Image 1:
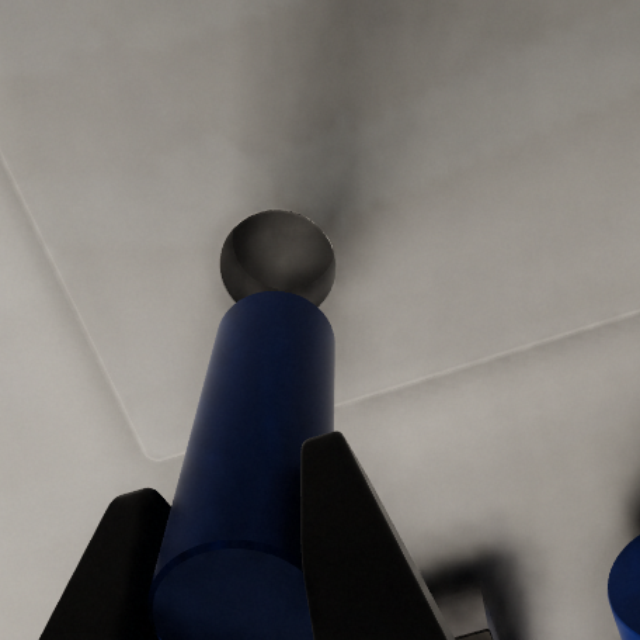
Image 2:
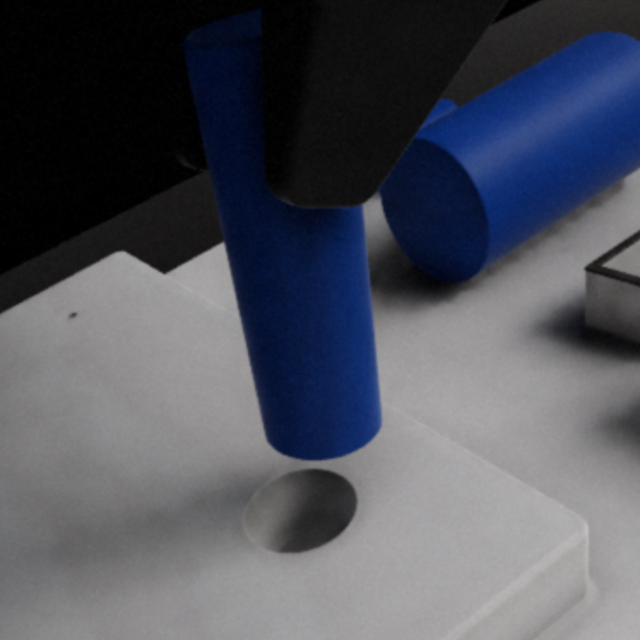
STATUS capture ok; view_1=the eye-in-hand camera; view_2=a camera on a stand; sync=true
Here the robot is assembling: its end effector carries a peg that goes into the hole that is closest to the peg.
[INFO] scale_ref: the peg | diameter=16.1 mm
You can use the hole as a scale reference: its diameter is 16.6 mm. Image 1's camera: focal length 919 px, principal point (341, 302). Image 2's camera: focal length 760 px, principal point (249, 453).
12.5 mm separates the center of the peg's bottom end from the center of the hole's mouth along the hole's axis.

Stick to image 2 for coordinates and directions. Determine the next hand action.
Swing the peg's back end 6° to the left, pivoting on its leading end. Shift the peg 7 mm to the left and 1 mm toward the viewer. Then guide it straight in.

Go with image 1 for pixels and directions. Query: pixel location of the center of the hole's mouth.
(278, 266)

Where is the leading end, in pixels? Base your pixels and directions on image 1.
(275, 342)

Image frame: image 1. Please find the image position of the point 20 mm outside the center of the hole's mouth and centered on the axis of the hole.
(265, 316)

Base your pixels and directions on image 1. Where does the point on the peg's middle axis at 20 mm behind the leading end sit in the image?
(264, 425)

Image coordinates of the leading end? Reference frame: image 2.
(323, 425)

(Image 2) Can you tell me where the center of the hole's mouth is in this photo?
(299, 508)

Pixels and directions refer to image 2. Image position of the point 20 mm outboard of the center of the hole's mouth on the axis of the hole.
(263, 402)

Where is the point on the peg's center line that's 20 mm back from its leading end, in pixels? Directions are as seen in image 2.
(303, 294)

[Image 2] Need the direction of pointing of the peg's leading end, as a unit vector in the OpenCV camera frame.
[0.18, 0.77, 0.61]

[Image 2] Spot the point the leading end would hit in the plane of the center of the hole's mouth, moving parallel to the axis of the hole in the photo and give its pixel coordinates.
(341, 489)

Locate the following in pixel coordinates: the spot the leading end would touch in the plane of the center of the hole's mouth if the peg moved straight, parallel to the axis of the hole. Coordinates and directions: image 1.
(282, 310)

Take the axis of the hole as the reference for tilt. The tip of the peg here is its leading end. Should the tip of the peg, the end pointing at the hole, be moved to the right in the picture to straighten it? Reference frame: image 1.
Yes

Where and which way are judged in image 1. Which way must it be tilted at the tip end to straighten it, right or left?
right
